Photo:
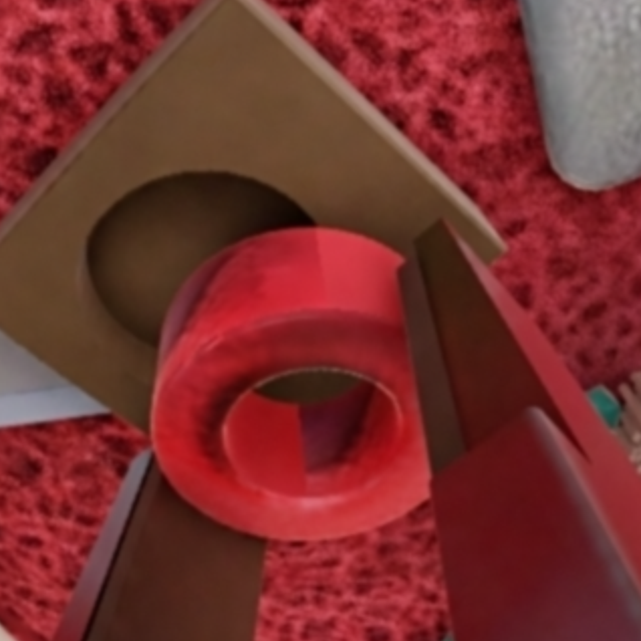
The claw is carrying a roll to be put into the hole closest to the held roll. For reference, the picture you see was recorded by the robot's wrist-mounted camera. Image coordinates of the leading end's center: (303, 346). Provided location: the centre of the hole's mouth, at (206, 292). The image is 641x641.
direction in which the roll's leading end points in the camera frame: [-0.11, -0.37, 0.92]
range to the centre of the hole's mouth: 10.3 cm
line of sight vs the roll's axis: 37 degrees
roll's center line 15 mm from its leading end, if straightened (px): (320, 431)
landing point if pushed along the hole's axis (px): (292, 294)
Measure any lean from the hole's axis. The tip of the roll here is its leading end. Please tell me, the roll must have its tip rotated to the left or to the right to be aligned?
To the left.
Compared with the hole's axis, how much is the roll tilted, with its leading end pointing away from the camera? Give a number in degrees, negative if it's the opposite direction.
-4
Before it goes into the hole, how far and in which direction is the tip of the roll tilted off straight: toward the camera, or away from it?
4° toward the camera
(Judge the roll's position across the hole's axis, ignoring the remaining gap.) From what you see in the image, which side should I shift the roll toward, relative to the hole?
The left
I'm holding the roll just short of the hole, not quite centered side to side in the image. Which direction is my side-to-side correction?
Leftward.
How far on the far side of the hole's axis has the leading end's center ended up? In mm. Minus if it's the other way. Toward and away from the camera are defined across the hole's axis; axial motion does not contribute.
1.4
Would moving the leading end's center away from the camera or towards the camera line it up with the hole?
towards
